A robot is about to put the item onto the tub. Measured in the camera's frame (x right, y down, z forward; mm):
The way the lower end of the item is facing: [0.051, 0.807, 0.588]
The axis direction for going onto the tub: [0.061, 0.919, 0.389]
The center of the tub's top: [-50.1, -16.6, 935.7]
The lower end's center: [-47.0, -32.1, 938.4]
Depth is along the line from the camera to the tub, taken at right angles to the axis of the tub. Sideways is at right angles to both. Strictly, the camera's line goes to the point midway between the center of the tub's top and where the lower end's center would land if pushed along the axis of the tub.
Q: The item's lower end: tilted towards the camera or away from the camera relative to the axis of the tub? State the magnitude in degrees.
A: Away, 13°

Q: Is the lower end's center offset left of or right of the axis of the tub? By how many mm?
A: Right, 4.6 mm

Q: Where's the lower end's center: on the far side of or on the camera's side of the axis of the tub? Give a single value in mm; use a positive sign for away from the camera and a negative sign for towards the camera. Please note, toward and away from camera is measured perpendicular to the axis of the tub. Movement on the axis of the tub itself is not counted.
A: 8.1
